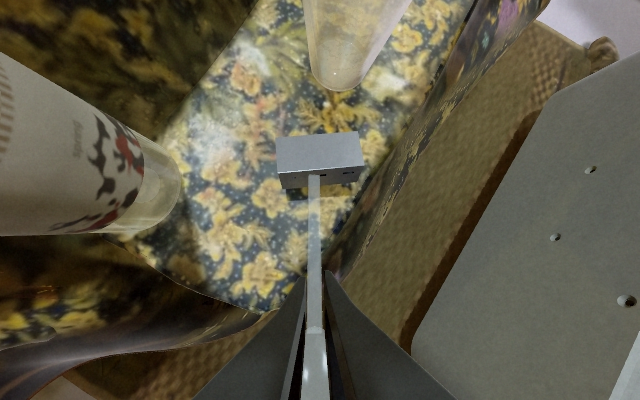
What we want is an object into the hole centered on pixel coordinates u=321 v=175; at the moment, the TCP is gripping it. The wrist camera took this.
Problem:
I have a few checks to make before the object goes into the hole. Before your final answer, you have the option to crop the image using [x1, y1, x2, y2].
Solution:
[270, 140, 370, 240]
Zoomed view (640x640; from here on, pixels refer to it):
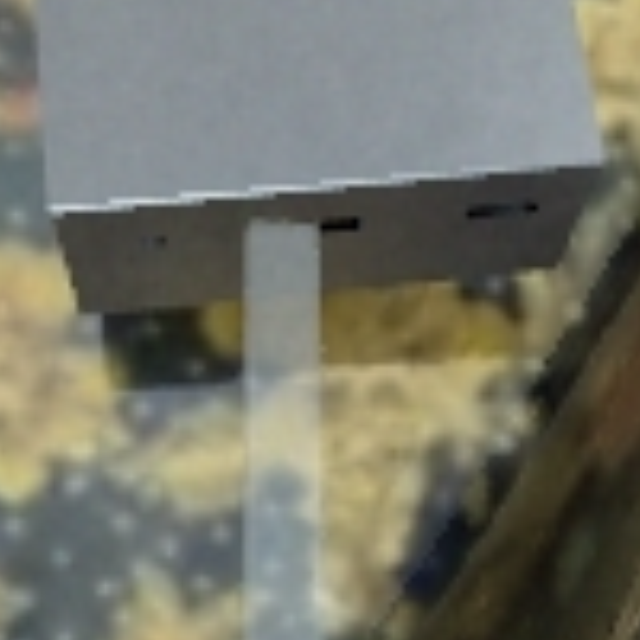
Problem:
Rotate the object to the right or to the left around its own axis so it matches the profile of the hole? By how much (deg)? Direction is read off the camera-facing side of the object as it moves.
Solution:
Can't tell exactly from this view: somewhere between 21 deg left and 20 deg right. A closer look or another angle would help.
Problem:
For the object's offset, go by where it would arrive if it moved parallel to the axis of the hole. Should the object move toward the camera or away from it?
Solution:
away
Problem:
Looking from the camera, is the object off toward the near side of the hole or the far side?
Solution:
Near side
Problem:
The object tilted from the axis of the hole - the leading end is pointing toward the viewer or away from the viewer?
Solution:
away
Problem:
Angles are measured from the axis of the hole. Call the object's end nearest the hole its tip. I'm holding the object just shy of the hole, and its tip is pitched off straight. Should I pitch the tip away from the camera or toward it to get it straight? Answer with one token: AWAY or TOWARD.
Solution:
TOWARD
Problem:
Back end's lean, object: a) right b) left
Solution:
b
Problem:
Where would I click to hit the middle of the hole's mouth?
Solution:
(328, 226)
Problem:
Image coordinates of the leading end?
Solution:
(282, 225)
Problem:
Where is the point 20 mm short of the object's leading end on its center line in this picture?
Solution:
(283, 409)
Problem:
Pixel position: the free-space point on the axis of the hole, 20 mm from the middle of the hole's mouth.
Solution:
(353, 411)
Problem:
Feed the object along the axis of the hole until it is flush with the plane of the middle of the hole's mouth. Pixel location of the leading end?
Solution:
(279, 198)
